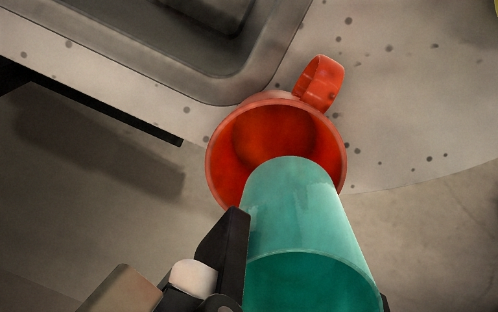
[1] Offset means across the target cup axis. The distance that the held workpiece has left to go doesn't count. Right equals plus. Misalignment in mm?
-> 4 mm

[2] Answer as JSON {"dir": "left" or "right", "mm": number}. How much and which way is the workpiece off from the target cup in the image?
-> {"dir": "right", "mm": 4}

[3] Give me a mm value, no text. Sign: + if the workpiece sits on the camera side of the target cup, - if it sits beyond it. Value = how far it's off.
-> -10

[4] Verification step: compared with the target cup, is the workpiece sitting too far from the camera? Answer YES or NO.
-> YES

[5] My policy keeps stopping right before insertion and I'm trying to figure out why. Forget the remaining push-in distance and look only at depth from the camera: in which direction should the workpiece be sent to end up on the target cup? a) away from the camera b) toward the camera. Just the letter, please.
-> b

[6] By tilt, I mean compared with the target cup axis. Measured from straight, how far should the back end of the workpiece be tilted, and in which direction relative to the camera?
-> 5°, toward the camera

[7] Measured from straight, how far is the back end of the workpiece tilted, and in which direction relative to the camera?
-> 5°, away from the camera

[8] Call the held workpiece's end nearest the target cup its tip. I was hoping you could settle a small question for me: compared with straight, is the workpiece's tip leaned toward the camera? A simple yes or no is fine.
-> Yes

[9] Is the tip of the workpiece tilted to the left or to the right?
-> The tip is tilted to the right.

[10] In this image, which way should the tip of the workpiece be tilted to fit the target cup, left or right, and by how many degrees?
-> Left, 2 degrees
